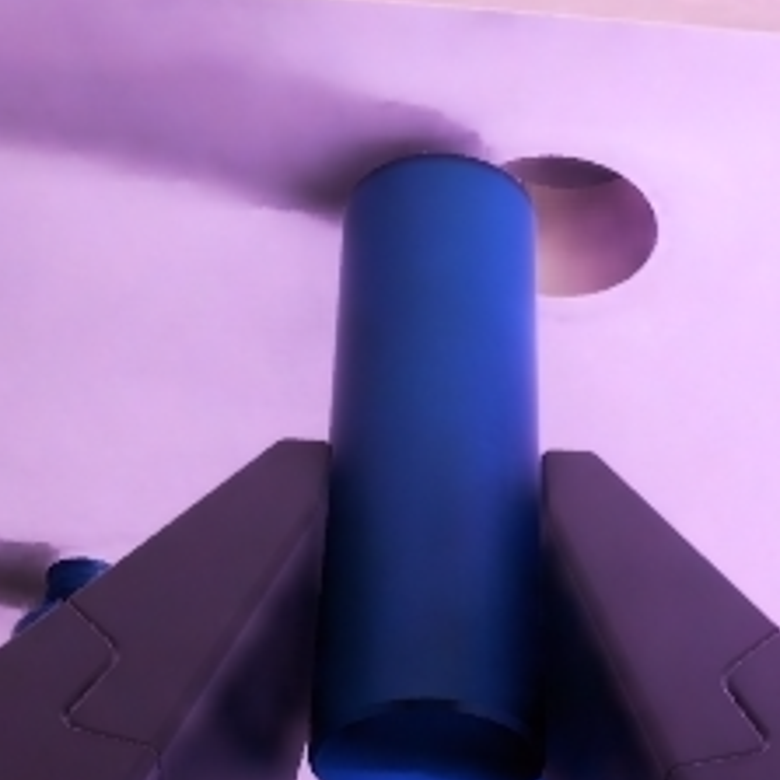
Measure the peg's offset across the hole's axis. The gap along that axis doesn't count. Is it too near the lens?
Yes
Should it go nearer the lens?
No
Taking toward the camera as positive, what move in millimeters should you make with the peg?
-4.0 mm
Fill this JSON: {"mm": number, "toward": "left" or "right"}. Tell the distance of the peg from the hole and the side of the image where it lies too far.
{"mm": 9.8, "toward": "left"}
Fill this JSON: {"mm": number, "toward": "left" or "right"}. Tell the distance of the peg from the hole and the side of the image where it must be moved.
{"mm": 9.8, "toward": "right"}
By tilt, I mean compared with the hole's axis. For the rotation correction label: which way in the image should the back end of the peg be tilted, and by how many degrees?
Left, 4.6°
